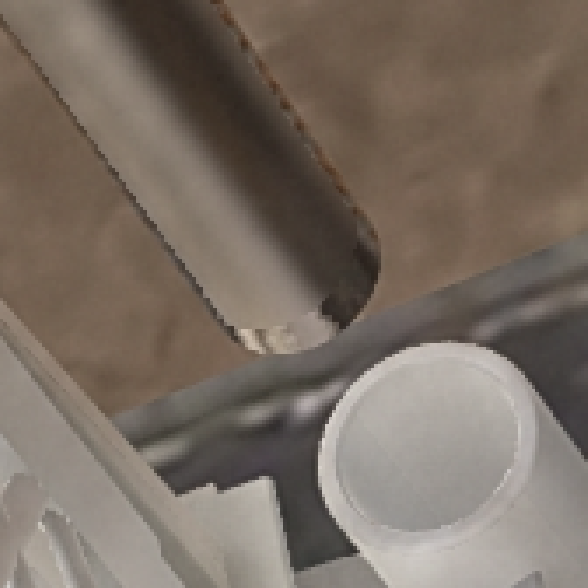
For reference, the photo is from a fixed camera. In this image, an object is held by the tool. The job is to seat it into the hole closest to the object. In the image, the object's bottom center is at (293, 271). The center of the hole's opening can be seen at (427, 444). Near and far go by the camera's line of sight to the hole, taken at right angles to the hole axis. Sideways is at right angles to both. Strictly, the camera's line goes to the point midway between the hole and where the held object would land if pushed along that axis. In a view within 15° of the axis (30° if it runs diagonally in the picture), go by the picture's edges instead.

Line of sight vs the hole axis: 34 deg
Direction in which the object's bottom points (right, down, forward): [0.32, 0.45, 0.83]
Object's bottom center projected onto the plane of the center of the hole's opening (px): (372, 374)
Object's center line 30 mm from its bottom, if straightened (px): (162, 99)

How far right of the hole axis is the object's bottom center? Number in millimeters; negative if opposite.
-0.1

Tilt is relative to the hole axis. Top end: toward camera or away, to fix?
away

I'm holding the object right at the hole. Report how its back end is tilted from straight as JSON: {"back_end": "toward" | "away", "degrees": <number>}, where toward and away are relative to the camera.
{"back_end": "toward", "degrees": 2}

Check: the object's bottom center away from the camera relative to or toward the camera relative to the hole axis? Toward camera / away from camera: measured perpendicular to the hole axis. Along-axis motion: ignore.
Away

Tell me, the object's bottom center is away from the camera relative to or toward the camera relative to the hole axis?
Away

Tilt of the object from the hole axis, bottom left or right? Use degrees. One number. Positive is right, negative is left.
-1

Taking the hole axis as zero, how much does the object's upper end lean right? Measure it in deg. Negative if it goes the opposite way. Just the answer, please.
1
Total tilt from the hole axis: 2 deg
